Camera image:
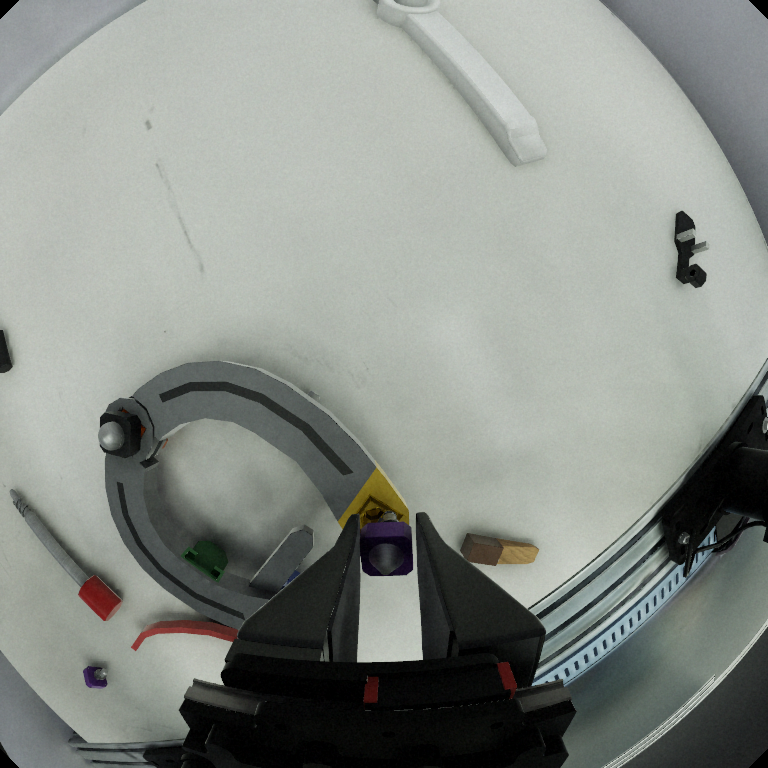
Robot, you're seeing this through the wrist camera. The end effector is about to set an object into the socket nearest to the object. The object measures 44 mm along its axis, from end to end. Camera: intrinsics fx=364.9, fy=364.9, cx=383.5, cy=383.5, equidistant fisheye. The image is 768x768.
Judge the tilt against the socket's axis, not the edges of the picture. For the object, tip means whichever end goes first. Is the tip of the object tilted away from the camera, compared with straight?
No
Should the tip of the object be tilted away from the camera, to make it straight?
Yes
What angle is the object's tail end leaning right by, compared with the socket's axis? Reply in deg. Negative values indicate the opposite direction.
-10
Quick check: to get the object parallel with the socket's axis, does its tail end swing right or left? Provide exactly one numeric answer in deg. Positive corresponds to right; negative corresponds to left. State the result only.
10
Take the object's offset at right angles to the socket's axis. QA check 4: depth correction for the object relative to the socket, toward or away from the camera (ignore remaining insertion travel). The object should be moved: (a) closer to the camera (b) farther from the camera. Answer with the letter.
b
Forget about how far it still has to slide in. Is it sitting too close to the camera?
Yes
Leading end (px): (389, 514)
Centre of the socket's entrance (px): (374, 520)
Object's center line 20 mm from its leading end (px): (387, 537)
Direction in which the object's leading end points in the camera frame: [0.05, -0.19, 0.98]
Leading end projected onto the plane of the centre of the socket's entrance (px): (388, 511)
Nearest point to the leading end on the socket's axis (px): (375, 523)
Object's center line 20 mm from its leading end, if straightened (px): (394, 531)
